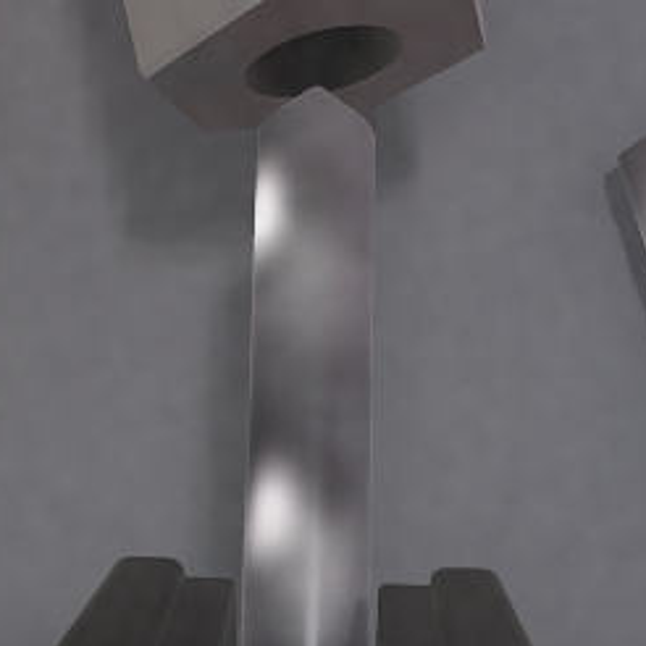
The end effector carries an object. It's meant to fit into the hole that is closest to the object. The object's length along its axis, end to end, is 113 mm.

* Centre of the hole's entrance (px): [323, 63]
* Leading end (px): [317, 90]
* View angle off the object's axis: 57 degrees
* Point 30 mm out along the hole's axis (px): [412, 481]
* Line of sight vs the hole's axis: 70 degrees
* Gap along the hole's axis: 0.3 cm
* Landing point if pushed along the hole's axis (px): [308, 48]
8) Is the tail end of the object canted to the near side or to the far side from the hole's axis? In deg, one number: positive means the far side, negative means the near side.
-14
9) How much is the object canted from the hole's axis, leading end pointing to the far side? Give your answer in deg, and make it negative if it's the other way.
+14
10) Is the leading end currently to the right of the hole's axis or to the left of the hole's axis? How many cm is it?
Left, 0.1 cm
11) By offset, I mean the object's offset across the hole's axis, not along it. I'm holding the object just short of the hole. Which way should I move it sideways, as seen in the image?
Right.
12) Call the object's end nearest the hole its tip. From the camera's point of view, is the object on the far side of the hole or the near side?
The near side
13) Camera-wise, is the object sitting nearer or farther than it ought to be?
nearer
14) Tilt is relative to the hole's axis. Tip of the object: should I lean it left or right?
Left.
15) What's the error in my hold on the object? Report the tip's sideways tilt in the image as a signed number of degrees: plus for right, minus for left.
12°
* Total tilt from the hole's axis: 19 degrees
